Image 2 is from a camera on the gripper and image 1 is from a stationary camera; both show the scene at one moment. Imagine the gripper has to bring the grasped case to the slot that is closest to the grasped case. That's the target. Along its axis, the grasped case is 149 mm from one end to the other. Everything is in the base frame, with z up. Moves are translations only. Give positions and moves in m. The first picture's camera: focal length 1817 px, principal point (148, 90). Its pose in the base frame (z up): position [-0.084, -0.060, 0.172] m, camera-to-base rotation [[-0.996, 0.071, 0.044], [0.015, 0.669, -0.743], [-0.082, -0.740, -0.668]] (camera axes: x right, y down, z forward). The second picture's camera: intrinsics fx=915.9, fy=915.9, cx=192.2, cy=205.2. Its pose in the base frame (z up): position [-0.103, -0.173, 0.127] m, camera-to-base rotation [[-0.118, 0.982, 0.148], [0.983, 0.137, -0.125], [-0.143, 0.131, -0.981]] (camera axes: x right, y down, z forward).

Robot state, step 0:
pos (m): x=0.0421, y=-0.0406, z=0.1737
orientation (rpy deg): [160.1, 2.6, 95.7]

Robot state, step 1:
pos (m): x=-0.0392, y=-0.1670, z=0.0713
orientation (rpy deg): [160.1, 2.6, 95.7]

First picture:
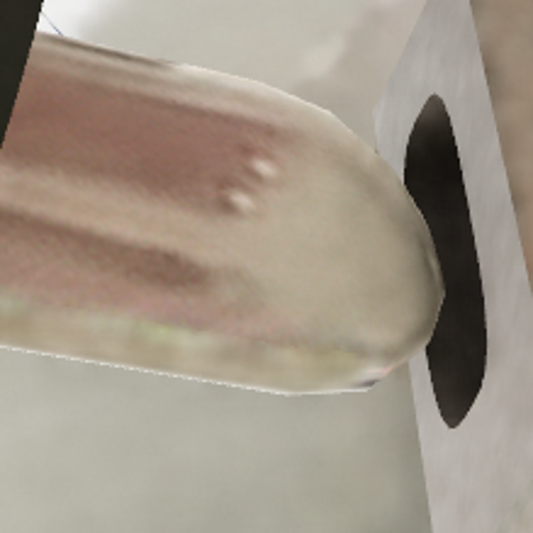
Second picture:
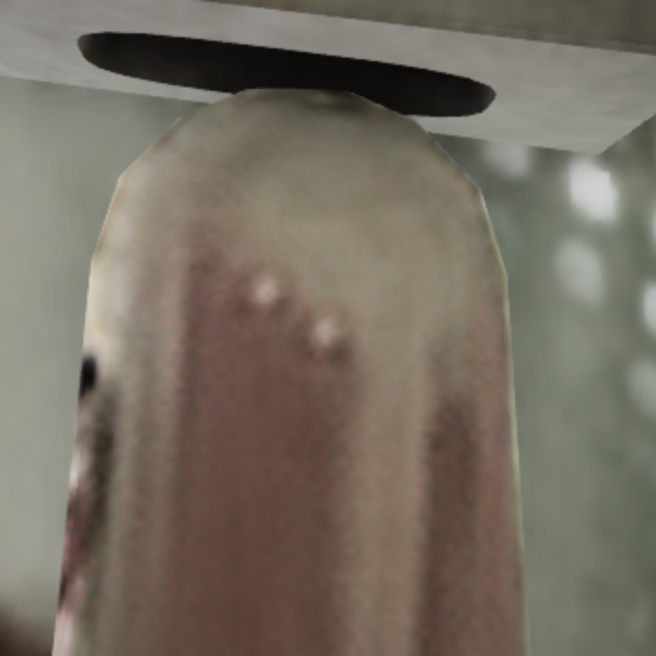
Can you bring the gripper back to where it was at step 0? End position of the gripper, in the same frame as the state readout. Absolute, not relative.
x=0.0421, y=-0.0406, z=0.1737
